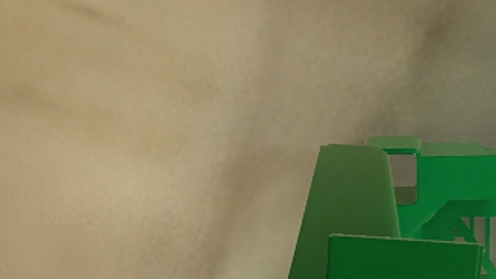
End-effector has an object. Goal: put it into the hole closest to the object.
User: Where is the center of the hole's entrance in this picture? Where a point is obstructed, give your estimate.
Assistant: [390, 179]
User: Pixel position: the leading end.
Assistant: [353, 171]
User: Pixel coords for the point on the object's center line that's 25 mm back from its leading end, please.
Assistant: [352, 195]
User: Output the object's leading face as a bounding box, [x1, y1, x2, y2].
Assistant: [325, 143, 382, 198]
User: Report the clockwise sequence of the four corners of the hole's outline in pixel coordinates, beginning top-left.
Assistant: [363, 153], [416, 153], [417, 205], [364, 205]
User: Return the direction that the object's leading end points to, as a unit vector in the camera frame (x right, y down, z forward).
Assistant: [0.02, -0.27, 0.96]
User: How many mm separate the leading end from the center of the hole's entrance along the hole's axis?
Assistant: Can't tell exactly when looking along the axis: roughly 0 to 22 mm. A look from the side would help.
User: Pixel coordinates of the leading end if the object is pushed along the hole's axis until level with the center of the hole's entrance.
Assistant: [356, 163]
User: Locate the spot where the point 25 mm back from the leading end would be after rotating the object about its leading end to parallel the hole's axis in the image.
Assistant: [345, 190]
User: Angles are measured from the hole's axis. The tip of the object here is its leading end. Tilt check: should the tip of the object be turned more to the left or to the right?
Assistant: right
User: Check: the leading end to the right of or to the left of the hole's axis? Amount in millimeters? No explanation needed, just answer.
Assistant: 10.3 mm left
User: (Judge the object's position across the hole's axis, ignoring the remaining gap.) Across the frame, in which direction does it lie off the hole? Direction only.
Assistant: left
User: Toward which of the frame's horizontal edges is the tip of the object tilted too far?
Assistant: Toward the top edge
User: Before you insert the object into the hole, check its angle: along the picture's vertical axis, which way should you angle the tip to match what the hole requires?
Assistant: Down
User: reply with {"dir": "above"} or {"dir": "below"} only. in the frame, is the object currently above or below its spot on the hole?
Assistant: {"dir": "above"}
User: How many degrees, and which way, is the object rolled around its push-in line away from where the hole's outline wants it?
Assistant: 6° clockwise.
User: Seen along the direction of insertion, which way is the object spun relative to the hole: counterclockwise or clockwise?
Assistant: It's spun clockwise.
